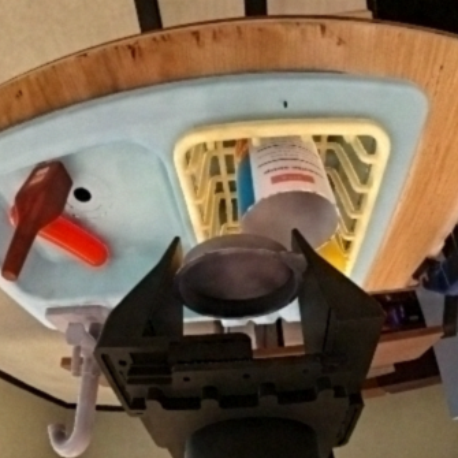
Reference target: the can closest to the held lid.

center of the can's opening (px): (290, 227)
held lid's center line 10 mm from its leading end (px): (238, 287)
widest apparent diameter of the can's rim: 98 px
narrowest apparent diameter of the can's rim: 65 px
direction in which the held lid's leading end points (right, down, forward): [-0.06, -0.83, 0.55]
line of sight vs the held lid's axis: 55 degrees
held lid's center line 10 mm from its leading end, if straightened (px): (238, 287)
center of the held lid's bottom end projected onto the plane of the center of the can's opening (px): (235, 224)
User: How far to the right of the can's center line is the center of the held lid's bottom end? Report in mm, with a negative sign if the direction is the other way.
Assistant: -32.3
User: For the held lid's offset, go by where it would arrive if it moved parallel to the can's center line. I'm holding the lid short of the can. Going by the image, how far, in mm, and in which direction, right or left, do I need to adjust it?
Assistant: 32.3 mm, right
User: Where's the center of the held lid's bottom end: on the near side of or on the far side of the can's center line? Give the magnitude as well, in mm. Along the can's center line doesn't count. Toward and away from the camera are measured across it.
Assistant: near side, 8.6 mm
